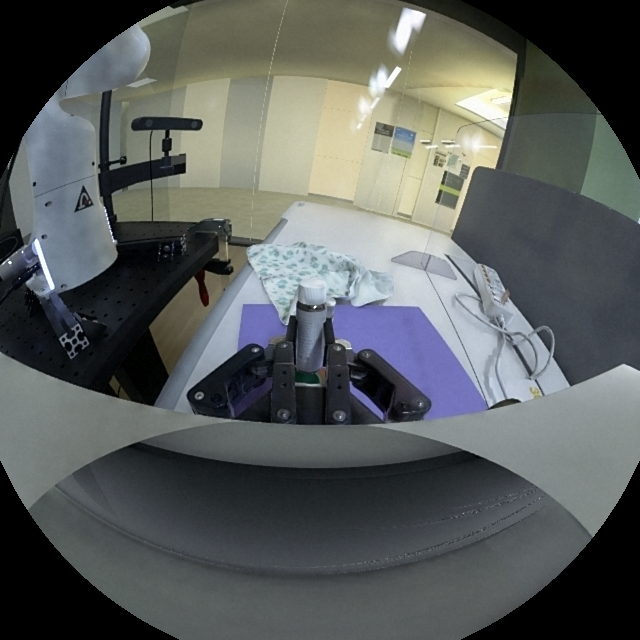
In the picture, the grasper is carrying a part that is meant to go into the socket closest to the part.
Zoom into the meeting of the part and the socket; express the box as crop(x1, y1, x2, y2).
crop(180, 270, 360, 450)
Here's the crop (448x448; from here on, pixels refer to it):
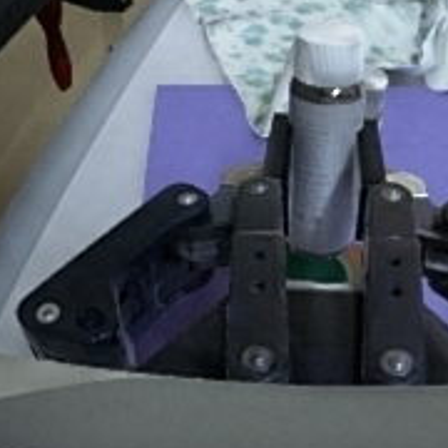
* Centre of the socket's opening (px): (313, 274)
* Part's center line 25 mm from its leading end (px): (322, 182)
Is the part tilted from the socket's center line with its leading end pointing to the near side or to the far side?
Near side
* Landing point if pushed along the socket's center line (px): (313, 273)
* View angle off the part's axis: 52°
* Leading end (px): (319, 241)
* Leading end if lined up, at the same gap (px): (319, 242)
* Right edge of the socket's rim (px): (347, 281)
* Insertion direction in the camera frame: [-0.16, 0.77, 0.62]
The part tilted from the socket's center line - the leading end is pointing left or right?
Right
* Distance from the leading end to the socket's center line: 1 mm
